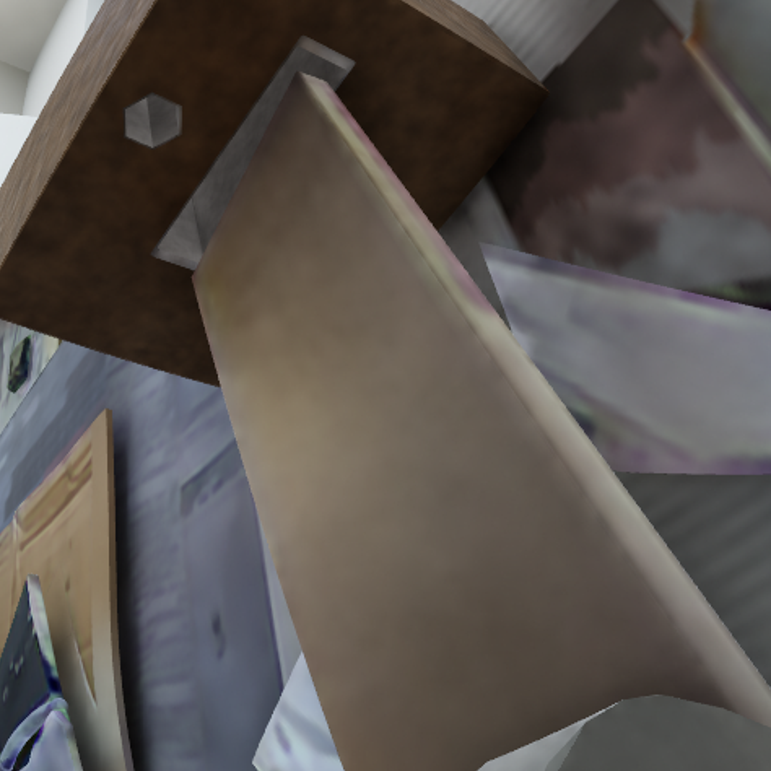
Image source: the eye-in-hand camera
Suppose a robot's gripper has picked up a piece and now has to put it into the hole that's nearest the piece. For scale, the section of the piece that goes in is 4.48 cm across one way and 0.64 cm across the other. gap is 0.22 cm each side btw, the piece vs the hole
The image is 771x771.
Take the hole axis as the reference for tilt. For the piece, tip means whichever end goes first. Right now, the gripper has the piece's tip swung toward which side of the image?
Left
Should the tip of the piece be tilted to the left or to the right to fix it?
The tip should be tilted to the right.
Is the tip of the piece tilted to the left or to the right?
The tip is tilted to the left.
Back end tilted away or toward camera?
toward
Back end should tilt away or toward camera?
away
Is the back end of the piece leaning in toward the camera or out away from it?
toward
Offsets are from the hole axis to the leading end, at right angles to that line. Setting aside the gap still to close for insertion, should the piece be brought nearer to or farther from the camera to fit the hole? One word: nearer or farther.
nearer
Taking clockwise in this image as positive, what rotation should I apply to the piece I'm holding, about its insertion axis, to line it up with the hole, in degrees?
+5°
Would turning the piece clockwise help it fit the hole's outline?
Yes.
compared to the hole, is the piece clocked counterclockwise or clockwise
counterclockwise
